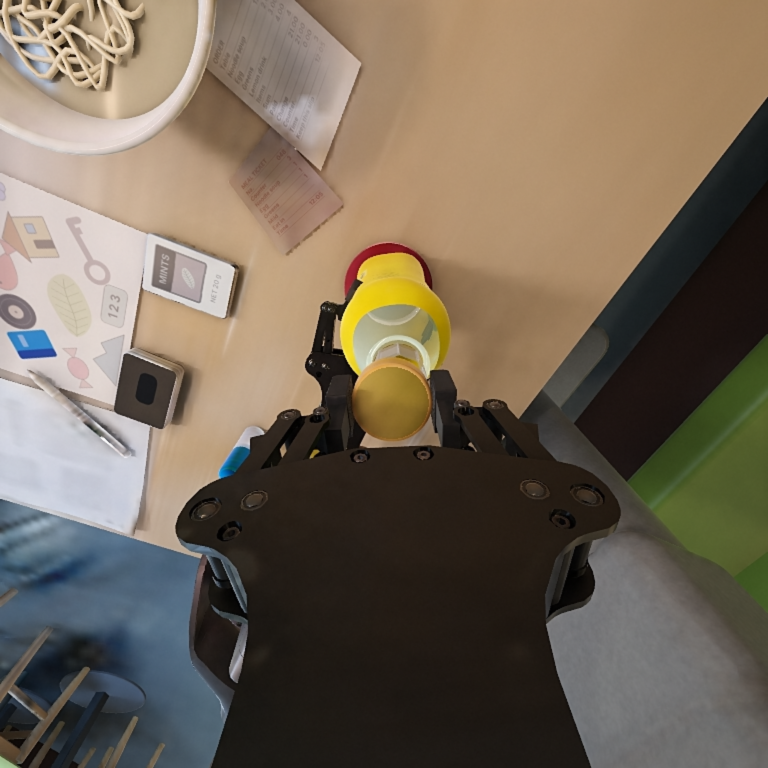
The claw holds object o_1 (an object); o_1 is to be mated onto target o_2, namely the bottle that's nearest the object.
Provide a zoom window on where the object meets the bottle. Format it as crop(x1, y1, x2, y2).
crop(330, 310, 480, 460)
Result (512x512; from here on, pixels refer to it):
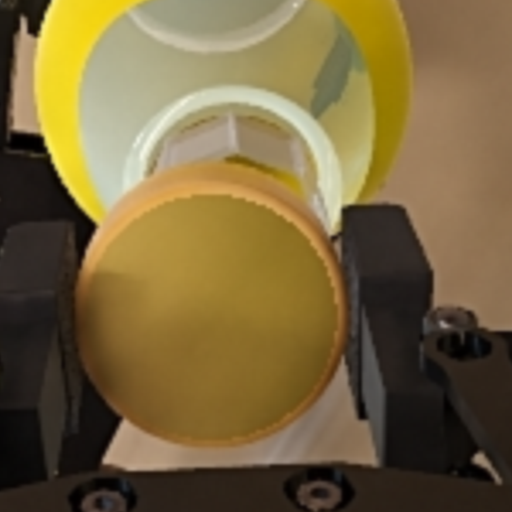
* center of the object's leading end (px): (211, 289)
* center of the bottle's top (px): (236, 233)
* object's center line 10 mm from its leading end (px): (210, 307)
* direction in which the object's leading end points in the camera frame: [0.03, -0.17, 0.98]
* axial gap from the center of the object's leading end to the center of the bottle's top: 16.8 mm
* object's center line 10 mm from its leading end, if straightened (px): (213, 330)
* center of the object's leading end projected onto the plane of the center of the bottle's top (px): (208, 230)
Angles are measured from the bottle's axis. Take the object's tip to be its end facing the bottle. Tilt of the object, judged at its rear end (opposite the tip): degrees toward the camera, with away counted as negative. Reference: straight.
16°
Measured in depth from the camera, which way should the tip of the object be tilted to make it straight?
Toward the camera
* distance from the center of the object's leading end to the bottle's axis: 3.8 mm
